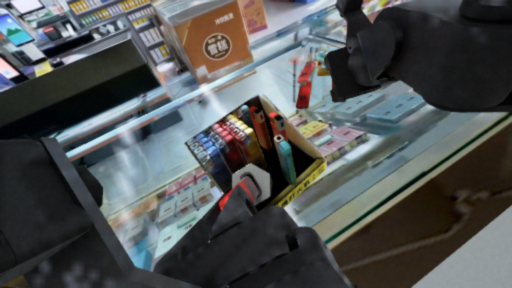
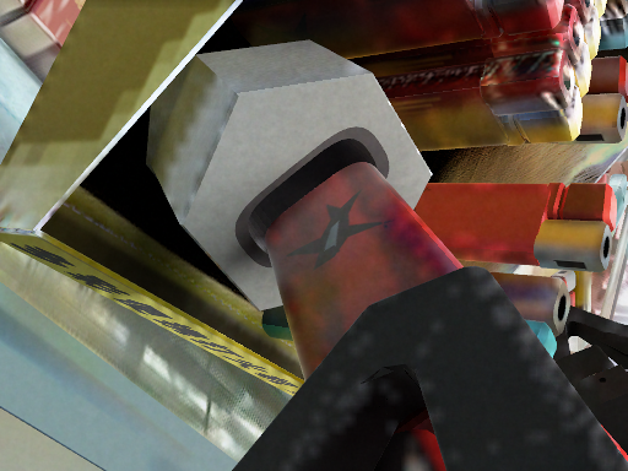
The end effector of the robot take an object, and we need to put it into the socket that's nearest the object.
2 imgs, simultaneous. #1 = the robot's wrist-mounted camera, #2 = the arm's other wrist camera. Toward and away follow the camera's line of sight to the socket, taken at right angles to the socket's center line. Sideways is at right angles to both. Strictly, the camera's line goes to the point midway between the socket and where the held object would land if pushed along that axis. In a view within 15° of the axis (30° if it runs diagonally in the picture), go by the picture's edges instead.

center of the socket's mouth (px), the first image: (251, 185)
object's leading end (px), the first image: (250, 185)
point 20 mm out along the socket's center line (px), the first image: (249, 186)
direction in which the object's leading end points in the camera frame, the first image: [0.14, -0.04, 0.99]
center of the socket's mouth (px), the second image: (313, 198)
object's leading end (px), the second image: (324, 211)
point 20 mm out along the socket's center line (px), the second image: (358, 245)
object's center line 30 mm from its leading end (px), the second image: (364, 284)
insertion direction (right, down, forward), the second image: [-0.35, -0.41, 0.84]
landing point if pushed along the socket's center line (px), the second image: (312, 199)
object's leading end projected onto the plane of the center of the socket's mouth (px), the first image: (251, 185)
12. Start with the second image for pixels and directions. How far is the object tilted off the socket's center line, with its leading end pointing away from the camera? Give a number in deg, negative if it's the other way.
10
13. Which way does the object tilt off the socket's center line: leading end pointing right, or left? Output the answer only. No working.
right
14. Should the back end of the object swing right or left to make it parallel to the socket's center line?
right
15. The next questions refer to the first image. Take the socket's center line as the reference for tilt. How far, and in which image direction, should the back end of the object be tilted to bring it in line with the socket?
4° to the right
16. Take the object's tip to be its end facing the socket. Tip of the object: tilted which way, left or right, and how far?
4° to the right
